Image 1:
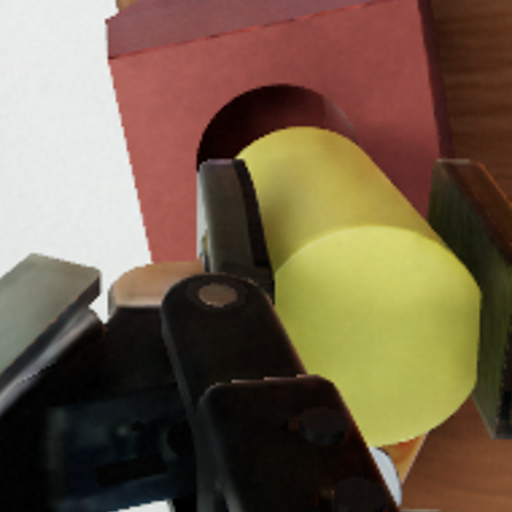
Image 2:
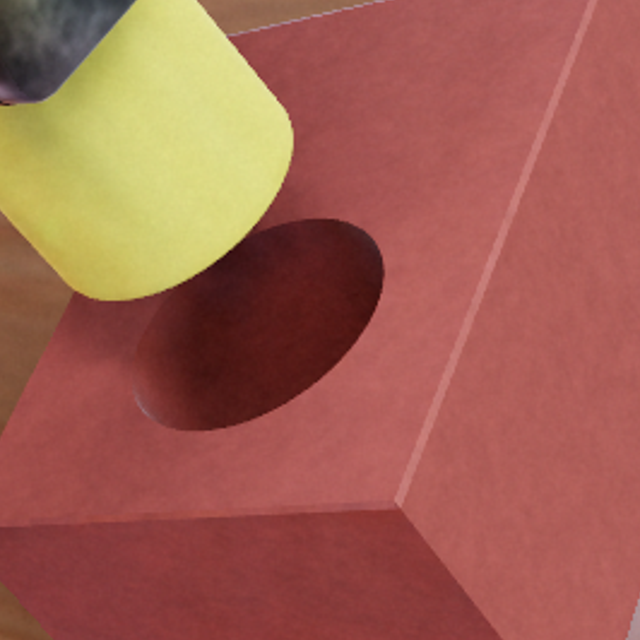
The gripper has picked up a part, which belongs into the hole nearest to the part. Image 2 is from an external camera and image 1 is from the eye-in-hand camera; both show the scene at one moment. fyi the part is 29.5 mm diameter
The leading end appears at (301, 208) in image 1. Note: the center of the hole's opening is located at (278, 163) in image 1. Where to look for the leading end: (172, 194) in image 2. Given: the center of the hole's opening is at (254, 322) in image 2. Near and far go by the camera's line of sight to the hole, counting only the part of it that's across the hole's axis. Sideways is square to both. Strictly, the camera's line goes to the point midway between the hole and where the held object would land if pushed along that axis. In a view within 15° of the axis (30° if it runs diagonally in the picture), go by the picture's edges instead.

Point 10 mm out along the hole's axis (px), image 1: (286, 180)
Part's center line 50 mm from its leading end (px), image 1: (355, 311)
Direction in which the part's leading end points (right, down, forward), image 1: [0.05, -0.18, 0.98]
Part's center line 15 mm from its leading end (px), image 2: (94, 103)
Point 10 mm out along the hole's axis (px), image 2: (206, 260)
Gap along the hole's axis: 18 mm
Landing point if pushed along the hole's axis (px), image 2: (256, 302)
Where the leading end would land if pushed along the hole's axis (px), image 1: (285, 177)
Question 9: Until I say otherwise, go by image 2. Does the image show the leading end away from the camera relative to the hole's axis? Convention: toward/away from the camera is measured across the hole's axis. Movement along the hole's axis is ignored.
Yes
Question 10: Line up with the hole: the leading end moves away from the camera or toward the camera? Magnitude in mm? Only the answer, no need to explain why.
Toward, 3 mm
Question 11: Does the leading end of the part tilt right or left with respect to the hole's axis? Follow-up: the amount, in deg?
Right, 2°
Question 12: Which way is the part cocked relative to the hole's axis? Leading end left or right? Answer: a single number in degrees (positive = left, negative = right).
-2
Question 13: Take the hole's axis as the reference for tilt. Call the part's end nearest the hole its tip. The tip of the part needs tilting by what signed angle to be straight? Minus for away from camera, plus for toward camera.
+3°
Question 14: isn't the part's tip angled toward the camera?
no
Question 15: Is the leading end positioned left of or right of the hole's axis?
Right
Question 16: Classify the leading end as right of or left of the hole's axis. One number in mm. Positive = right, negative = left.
2
